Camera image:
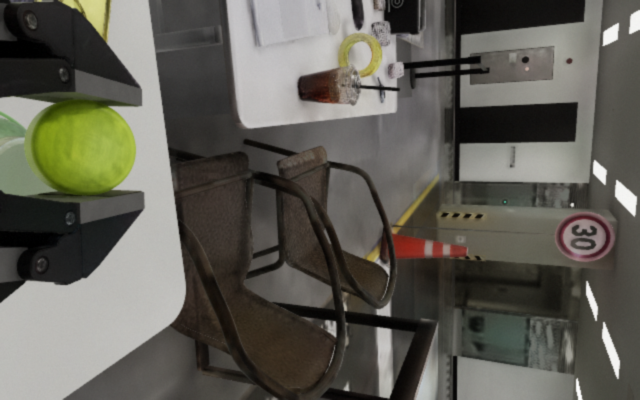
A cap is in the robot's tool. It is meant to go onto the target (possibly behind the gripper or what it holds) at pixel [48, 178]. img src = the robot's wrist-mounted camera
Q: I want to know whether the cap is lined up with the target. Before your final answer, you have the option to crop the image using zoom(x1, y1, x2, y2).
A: zoom(0, 40, 200, 240)
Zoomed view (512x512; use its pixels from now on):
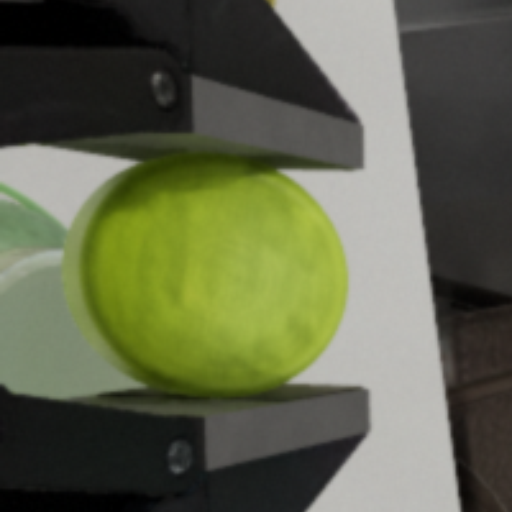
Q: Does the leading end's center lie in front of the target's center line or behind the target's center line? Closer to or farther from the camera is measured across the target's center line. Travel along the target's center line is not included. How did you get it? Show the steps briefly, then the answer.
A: Leading end at [202, 277], target at [123, 355]
Gap along the axis ≈ 22.0 mm
Pushed straight on, it lands at [87, 279]
Its miss has a component of 32.2 px toward the viewer
Scale that way ≈ 6.92 px/mm
Offset = 32.2 / 6.92 = 4.7 mm
Answer: in front
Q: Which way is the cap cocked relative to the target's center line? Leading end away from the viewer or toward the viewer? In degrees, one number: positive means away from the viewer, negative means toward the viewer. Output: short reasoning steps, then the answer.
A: If it were straight, the cap would be seen about 39° from end-on
It's seen about 14° from end-on
Its back end leans 39 - 14 = 25° toward the viewer, so its leading end points away from the viewer
Answer: 25
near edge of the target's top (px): [28, 358]
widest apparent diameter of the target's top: 186 px
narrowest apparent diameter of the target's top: 173 px
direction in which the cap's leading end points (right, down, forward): [-0.67, -0.07, 0.74]
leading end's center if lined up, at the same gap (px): [236, 357]
